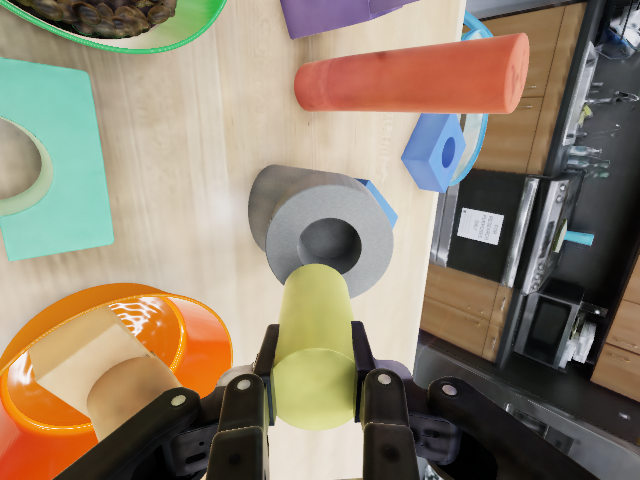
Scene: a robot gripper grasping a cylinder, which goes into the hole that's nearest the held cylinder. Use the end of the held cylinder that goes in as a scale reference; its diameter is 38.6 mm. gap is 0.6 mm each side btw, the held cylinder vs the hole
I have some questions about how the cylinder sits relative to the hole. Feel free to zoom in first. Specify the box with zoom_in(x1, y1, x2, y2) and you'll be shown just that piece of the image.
zoom_in(150, 150, 460, 460)
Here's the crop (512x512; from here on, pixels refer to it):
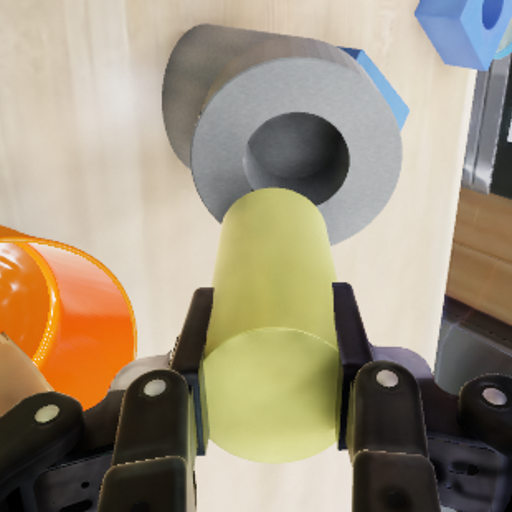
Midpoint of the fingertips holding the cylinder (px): (274, 313)
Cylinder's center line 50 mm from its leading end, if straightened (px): (274, 335)
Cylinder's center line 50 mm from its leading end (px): (273, 328)
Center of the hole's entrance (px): (296, 162)
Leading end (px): (273, 236)
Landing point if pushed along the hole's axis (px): (273, 214)
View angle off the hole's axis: 24 degrees
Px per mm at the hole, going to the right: 2.7
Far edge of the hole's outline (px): (298, 209)
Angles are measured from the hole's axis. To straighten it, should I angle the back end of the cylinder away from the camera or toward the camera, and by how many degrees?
Away from the camera, 3 degrees
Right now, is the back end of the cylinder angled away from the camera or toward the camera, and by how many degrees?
Toward the camera, 3 degrees
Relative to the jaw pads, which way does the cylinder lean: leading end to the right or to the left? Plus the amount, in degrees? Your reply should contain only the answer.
0 degrees
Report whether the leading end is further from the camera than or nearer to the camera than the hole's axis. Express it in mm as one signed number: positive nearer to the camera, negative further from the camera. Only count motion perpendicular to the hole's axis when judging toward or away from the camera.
-21
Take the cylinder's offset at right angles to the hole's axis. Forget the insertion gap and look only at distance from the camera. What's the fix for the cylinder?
Move it toward the camera.
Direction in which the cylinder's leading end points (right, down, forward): [-0.01, -0.34, 0.94]
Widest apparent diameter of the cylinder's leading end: 106 px
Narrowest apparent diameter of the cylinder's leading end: 94 px
